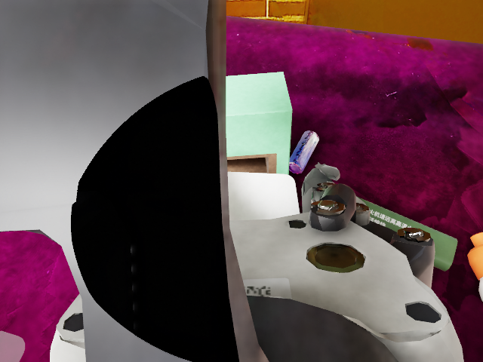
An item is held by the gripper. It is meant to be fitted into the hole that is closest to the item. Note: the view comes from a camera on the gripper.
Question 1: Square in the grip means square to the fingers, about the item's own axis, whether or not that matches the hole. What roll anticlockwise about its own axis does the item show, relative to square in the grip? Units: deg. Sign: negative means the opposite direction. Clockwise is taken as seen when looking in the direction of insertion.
-11.5
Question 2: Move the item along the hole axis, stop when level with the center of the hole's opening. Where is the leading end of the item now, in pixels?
[248, 155]
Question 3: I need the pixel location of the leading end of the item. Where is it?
[251, 183]
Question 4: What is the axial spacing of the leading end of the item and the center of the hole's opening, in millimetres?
24 mm
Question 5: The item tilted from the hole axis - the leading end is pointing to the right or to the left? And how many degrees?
Right, 0.6°
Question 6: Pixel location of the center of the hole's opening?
[233, 172]
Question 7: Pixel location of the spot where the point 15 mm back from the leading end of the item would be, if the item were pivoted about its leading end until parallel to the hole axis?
[252, 204]
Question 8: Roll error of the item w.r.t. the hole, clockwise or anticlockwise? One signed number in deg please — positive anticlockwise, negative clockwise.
-9.9
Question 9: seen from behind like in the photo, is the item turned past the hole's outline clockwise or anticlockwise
clockwise
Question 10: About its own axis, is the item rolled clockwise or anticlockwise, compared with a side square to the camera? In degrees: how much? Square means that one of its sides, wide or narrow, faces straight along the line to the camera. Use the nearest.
Clockwise, 9.9°
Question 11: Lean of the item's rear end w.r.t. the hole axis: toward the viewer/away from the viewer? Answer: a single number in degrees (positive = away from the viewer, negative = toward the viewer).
8.3
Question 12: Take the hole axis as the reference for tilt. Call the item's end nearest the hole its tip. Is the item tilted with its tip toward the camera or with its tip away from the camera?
It's tilted 8.3° with its tip toward the camera.
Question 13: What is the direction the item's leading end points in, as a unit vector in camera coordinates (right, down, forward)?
[-0.03, -0.82, 0.57]
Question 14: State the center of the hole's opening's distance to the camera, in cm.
21.5 cm
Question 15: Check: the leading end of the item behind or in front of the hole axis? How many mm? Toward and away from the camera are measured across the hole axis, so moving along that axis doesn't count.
In front, 14 mm
